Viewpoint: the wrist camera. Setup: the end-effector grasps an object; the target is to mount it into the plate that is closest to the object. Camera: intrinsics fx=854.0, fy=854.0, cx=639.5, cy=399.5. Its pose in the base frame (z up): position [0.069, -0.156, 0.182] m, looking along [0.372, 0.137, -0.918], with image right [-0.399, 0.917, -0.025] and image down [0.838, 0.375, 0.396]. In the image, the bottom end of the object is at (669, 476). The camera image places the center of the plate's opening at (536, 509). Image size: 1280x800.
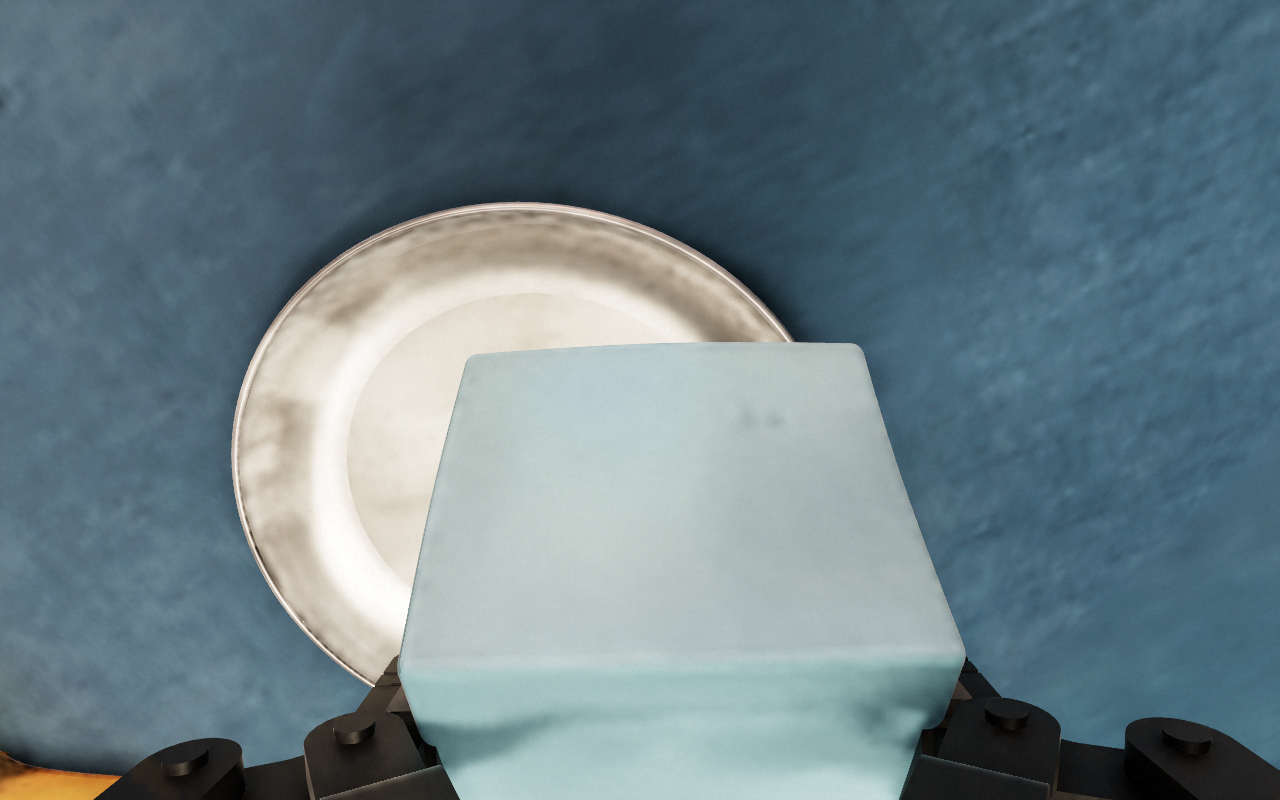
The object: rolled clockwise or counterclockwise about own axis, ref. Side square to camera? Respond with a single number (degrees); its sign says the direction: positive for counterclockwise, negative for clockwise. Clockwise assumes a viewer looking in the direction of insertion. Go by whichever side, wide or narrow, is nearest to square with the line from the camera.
-2.0
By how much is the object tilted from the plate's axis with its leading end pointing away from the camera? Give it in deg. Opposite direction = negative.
-15.1
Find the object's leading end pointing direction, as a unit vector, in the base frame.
[-0.23, -0.14, -0.96]
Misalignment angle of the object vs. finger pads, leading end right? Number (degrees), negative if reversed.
-0.9
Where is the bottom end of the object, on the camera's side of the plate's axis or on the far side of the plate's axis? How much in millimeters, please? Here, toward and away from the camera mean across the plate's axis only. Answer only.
Camera's side, 19.0 mm
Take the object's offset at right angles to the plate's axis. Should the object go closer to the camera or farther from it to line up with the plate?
Farther
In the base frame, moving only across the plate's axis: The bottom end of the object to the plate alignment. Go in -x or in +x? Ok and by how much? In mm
+x, 25.7 mm
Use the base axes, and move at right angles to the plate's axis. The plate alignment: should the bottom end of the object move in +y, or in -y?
-y
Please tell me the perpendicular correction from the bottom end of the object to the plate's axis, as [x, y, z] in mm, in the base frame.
[25.7, -21.3, 0.0]
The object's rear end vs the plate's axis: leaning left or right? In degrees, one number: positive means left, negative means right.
-4.4
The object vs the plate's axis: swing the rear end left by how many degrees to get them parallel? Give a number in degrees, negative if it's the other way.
4.4
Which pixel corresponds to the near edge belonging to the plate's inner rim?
(566, 214)
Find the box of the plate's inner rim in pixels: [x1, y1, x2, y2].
[240, 212, 833, 734]
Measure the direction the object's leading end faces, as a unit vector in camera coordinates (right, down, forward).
[-0.02, -0.63, 0.78]
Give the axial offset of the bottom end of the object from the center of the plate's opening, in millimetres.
11.7 mm
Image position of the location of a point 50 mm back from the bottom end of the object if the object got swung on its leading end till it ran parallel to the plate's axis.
(671, 633)
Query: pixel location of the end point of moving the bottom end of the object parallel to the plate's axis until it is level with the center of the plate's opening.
(669, 451)
